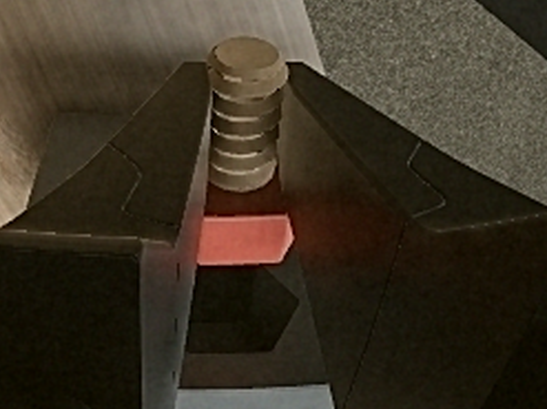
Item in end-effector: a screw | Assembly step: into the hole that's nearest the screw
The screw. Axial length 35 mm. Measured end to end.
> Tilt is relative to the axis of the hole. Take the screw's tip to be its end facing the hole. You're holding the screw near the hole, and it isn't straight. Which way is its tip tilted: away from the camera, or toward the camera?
away
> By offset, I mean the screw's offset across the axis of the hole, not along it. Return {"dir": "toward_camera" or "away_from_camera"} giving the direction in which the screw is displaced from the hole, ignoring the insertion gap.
{"dir": "toward_camera"}
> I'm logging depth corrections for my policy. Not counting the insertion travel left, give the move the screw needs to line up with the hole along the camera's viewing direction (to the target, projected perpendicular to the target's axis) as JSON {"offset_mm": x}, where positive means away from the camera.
{"offset_mm": 2.2}
